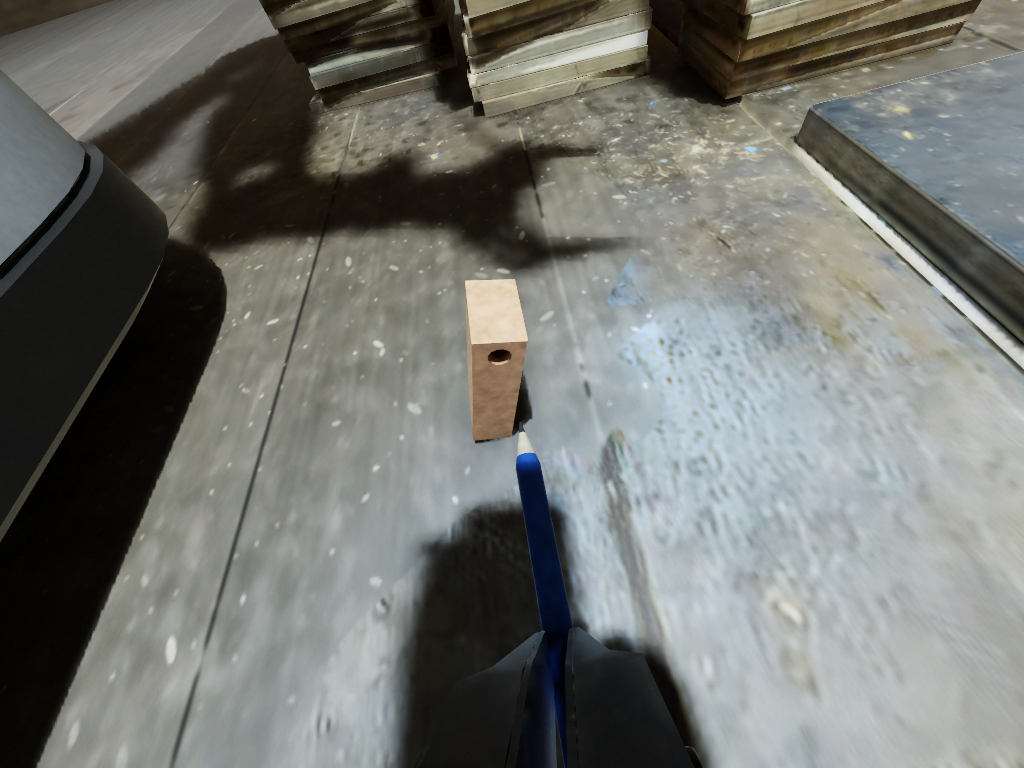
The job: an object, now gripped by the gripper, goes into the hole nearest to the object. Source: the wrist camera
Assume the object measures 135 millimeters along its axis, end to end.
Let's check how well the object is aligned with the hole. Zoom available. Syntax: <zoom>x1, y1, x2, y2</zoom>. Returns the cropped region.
<zoom>410, 310, 630, 530</zoom>
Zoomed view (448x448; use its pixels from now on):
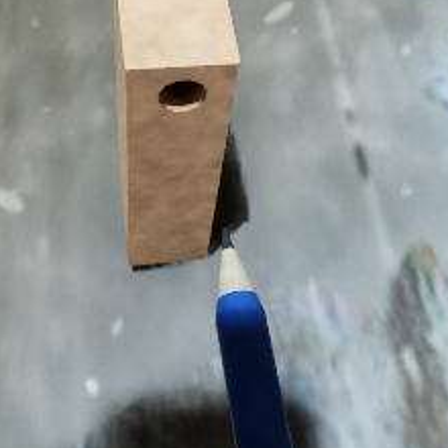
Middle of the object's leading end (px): (224, 228)
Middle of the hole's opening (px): (182, 96)
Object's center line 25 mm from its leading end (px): (252, 384)
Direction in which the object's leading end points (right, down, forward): [-0.15, -0.82, 0.55]
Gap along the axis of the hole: 24.1 mm
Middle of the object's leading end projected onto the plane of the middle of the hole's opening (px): (203, 108)
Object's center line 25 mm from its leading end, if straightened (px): (250, 384)

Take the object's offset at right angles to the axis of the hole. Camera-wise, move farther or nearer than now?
Nearer

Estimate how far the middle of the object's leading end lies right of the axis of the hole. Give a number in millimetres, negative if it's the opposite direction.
3.3

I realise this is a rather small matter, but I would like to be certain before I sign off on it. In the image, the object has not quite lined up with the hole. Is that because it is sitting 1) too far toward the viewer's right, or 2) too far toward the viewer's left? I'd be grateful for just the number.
1
